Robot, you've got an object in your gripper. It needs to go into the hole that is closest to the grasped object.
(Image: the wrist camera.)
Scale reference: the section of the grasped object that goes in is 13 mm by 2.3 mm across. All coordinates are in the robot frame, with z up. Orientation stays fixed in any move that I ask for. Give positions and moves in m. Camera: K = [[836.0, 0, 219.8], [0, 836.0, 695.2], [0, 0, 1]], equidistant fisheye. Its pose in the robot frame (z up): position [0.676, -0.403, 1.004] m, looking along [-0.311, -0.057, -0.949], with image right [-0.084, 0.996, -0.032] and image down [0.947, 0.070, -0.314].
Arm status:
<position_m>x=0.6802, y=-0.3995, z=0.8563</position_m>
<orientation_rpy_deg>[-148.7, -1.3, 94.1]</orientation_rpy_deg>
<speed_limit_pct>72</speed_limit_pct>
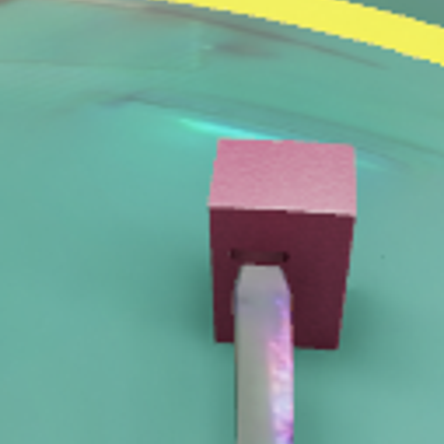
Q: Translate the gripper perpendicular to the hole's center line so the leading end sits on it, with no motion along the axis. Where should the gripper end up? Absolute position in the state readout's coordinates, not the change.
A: x=0.6802, y=-0.4005, z=0.8542
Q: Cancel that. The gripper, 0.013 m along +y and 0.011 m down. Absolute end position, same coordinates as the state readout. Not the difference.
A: x=0.6802, y=-0.3865, z=0.8453
